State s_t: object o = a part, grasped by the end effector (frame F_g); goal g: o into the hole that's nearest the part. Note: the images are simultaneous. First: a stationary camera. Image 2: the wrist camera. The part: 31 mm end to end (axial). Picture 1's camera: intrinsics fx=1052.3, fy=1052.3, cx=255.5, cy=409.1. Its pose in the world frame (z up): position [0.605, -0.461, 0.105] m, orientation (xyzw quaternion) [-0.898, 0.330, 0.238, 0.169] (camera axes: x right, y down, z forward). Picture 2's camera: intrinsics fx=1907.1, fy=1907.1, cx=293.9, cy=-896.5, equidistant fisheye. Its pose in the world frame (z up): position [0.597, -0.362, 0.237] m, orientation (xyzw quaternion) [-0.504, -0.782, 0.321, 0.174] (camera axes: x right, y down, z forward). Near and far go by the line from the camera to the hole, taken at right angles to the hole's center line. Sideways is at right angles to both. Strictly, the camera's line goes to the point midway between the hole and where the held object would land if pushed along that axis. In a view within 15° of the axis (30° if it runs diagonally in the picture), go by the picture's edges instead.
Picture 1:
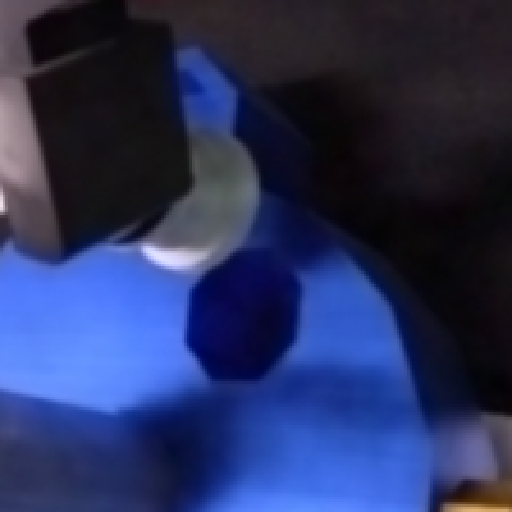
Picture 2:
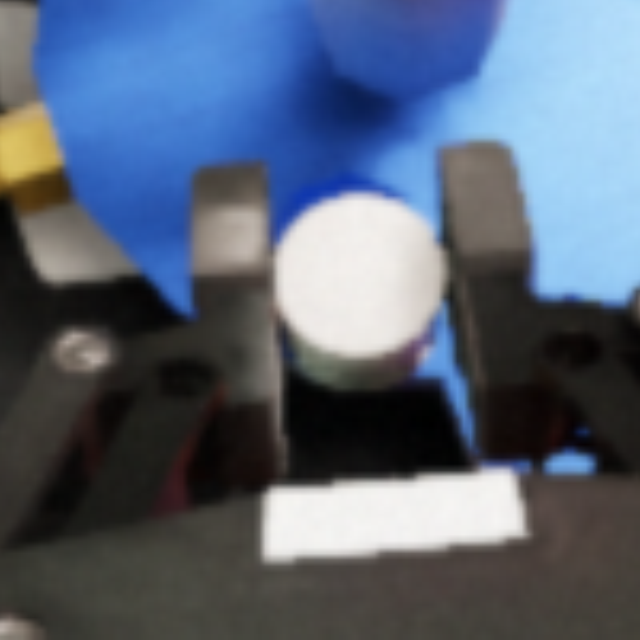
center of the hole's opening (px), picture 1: (241, 315)
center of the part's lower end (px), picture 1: (206, 205)
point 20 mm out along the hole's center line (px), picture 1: (150, 279)
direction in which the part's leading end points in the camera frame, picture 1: [0.57, 0.10, 0.82]
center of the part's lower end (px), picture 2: (361, 321)
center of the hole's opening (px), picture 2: (346, 246)
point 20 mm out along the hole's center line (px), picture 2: (341, 222)
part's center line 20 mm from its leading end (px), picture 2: (360, 292)
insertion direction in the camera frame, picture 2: [0.05, 0.68, 0.73]
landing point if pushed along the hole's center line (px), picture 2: (363, 331)
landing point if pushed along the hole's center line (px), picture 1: (261, 234)
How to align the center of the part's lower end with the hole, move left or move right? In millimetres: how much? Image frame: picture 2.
2 mm left
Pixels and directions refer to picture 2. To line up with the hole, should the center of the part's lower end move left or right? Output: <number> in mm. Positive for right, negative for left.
-2
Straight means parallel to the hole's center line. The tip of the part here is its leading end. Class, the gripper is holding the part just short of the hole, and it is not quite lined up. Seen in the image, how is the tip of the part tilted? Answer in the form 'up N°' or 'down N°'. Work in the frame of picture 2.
down 3°
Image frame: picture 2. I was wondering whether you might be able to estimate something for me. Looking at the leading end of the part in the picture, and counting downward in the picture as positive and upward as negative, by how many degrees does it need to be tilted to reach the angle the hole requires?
-3°
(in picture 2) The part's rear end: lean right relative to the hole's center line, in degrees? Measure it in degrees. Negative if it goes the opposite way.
1
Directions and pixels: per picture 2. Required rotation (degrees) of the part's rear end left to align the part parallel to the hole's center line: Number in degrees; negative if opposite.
1
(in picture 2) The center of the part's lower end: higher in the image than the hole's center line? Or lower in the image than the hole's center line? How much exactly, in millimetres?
11 mm lower
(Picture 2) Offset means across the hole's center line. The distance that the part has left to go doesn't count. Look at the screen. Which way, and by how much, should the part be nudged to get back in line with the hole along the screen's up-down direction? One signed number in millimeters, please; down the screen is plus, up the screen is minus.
-11 mm
